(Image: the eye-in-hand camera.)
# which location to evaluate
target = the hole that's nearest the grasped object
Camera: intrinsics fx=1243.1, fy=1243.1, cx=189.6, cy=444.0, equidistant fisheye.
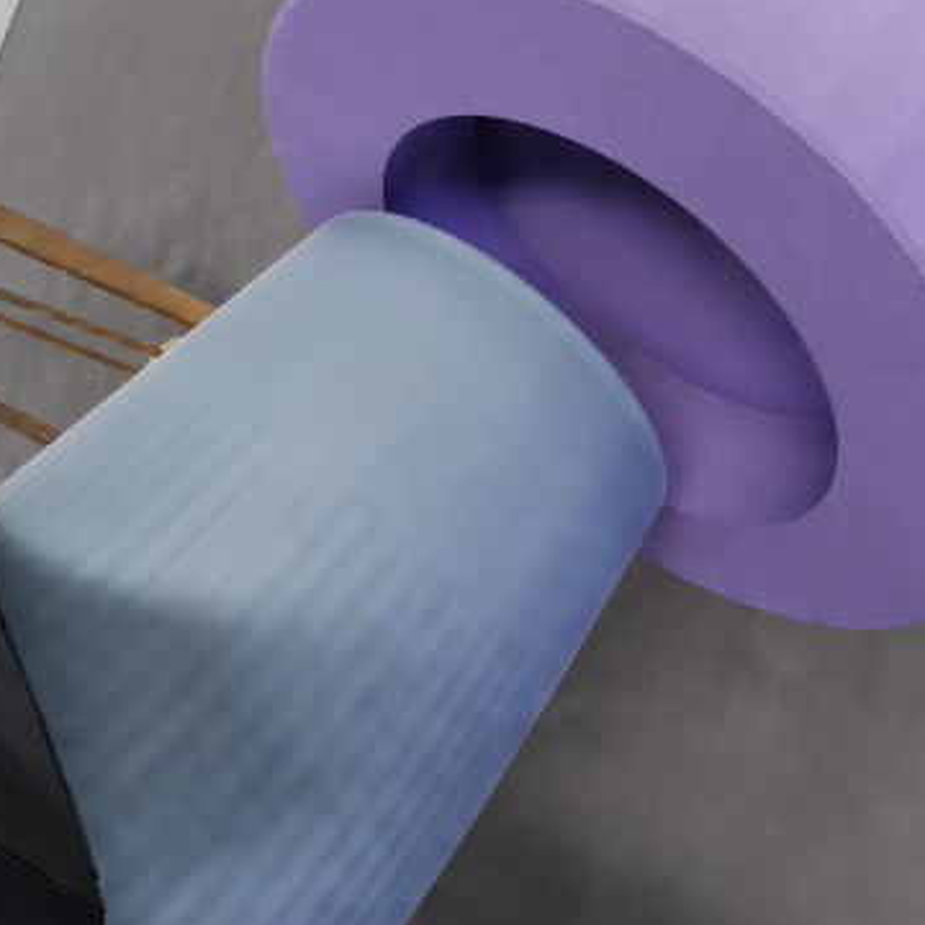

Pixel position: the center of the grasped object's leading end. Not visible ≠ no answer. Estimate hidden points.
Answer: (489, 368)

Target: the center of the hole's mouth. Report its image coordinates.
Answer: (596, 337)

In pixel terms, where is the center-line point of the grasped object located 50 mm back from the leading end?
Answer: (238, 659)

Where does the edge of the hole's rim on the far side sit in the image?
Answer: (524, 413)

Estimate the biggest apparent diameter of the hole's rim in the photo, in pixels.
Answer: 554 px

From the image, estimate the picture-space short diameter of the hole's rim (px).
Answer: 259 px

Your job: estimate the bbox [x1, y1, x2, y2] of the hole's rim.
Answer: [382, 115, 836, 525]

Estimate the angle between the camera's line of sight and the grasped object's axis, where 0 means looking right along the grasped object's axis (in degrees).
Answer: 68°

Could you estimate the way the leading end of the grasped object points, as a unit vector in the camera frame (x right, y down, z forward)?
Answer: [0.67, -0.73, 0.17]

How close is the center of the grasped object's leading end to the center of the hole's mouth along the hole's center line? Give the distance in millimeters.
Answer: 1.3 mm

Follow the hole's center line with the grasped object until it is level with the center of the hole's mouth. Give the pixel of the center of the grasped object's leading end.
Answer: (495, 361)

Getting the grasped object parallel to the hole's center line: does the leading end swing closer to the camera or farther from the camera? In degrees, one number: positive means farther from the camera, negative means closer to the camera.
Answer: 1

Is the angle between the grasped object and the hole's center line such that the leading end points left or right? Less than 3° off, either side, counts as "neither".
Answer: neither

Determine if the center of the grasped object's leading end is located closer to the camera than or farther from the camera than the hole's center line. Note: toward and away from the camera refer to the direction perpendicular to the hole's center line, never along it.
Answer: farther

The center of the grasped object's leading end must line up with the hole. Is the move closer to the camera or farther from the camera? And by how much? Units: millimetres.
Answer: closer, 24.4 mm

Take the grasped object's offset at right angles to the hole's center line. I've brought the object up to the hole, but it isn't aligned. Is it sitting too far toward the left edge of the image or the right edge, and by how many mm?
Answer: The left edge, 7.5 mm
